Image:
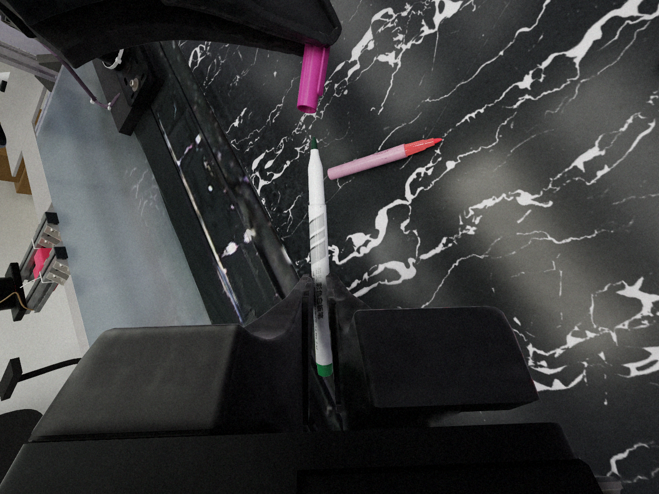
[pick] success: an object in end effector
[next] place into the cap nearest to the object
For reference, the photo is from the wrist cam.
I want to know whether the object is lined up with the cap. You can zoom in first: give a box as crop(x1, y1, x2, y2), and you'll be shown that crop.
crop(250, 70, 370, 190)
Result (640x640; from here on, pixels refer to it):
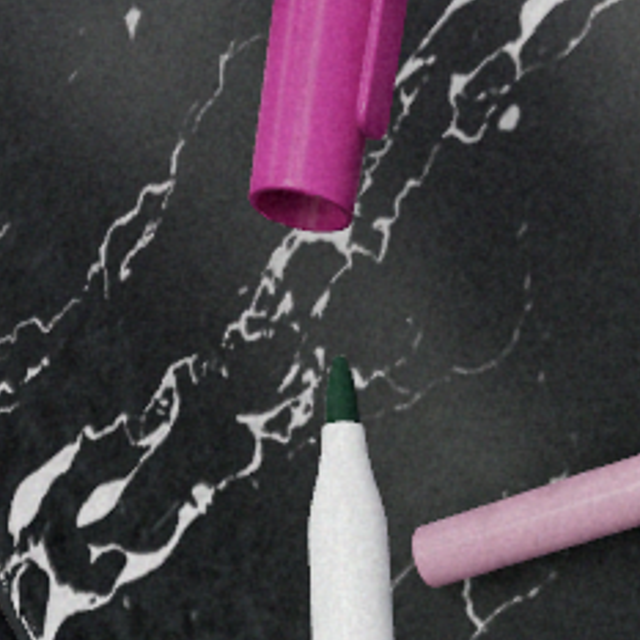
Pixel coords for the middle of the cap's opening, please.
[300, 210]
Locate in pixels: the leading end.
[339, 355]
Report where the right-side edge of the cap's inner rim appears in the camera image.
[345, 220]
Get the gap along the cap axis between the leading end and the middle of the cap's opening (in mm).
14.9
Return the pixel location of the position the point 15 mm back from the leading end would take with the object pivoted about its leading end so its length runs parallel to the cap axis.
[316, 507]
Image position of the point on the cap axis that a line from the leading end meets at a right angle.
[279, 360]
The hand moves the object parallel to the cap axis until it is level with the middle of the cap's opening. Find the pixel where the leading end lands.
[362, 200]
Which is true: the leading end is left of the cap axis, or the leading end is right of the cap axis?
Right
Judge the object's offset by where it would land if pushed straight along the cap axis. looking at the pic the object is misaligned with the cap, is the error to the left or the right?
to the right
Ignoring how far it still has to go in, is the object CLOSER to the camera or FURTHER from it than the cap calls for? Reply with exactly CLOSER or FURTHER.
CLOSER
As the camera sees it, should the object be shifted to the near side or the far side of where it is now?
the far side
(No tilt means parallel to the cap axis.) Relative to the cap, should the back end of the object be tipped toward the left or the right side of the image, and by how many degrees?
Toward the left side, 12 degrees
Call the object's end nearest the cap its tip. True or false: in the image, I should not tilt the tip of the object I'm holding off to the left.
True
